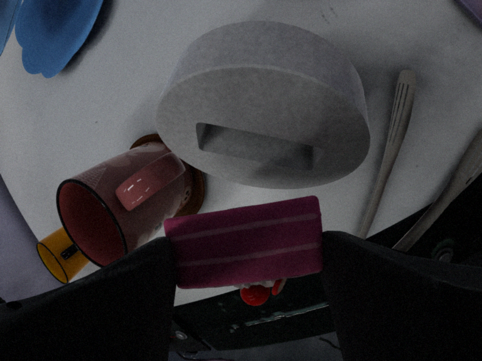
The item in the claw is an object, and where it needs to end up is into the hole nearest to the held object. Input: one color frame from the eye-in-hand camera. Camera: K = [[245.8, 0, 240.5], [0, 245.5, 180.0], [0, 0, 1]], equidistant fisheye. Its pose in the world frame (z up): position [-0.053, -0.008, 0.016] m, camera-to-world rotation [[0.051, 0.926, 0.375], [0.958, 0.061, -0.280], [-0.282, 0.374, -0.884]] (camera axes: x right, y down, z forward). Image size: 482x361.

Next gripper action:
Tilt the object's tail end 18° to the left and 14° toward the viewer, pivoting on its leading end. Roll it 10° clockwise, as seen from its tail end. Move the object 3.2 mm to the right and 8.4 mm away from the viewer. Then push it straight in.
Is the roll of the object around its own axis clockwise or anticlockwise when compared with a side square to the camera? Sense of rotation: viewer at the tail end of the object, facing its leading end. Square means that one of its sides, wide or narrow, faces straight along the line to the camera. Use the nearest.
Anticlockwise
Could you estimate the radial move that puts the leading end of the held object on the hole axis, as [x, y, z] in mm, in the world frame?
[6.5, 0.9, -6.2]
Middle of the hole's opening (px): (259, 149)
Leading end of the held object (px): (243, 207)
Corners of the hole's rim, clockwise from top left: (194, 121), (329, 148), (309, 171), (198, 150)
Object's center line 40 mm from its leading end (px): (255, 290)
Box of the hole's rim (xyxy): [194, 121, 329, 171]
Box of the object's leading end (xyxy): [162, 193, 321, 216]
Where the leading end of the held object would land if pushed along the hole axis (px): (254, 140)
